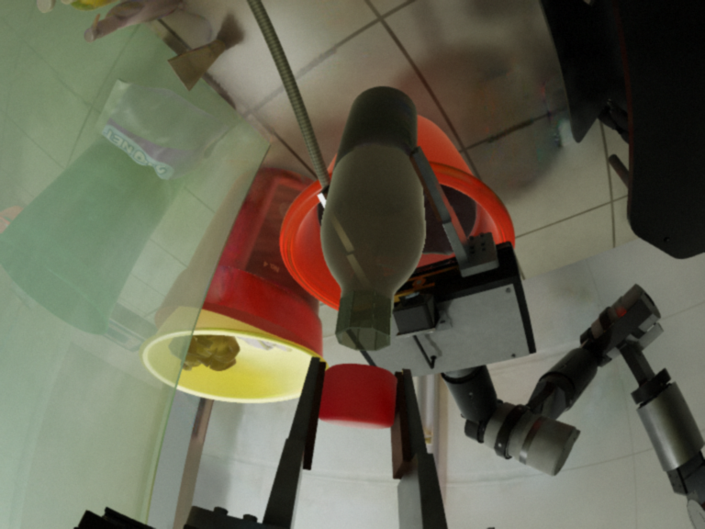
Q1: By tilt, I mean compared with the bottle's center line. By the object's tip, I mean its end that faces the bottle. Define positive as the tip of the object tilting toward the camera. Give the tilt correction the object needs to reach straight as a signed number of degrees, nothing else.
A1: -5
